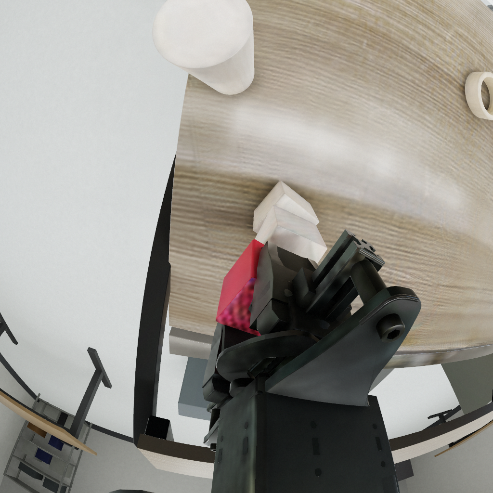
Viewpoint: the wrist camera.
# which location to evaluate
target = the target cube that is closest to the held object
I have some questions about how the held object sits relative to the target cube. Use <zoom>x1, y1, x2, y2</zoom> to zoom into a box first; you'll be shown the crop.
<zoom>180, 150, 370, 340</zoom>
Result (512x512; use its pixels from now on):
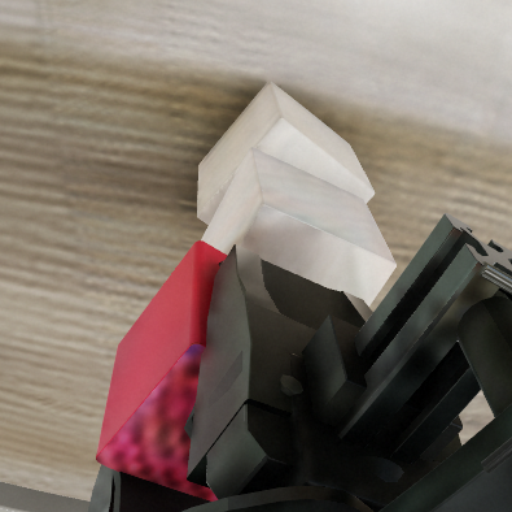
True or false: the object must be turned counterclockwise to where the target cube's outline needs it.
True
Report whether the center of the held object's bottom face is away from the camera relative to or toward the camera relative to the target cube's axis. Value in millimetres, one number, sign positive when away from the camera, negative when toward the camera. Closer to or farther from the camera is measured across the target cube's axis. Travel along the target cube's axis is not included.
2
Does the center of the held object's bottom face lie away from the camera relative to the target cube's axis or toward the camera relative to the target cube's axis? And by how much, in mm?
2 mm away
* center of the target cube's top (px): [294, 299]
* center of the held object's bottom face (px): [220, 332]
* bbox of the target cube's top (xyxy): [189, 203, 400, 379]
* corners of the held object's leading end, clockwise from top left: [197, 237], [328, 314], [238, 410], [115, 348]
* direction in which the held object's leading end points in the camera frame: [0.03, -0.50, 0.87]
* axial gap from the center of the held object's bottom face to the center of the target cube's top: 5 mm
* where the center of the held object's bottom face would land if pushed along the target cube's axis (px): [219, 317]
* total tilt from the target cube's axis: 0 degrees
